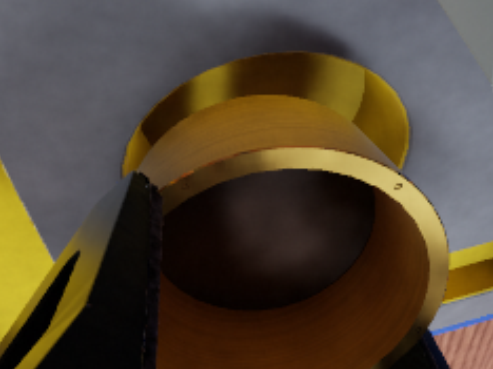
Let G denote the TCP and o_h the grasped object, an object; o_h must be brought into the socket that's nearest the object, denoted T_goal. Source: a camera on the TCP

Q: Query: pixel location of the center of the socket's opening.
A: [269, 169]
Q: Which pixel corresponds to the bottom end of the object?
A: [259, 212]
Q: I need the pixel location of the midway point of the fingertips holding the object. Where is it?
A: [271, 273]
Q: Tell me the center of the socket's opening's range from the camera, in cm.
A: 14.5 cm
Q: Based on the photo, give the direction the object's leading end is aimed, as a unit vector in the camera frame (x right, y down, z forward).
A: [-0.09, -0.36, 0.93]
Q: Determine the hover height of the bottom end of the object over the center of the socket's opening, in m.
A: 0.0101 m
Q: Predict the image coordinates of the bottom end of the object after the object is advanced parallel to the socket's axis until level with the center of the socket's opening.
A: [250, 173]
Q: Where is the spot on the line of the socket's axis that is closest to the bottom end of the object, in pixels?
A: [279, 208]
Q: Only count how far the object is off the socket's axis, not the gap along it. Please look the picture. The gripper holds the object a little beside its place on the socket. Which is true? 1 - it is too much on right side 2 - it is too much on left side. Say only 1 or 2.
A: 2
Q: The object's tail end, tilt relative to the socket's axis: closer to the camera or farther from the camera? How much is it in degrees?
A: Closer, 16.4 degrees
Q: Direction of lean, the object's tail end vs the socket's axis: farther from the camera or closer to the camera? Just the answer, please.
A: Closer
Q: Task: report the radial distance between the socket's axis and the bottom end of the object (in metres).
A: 0.0039 m
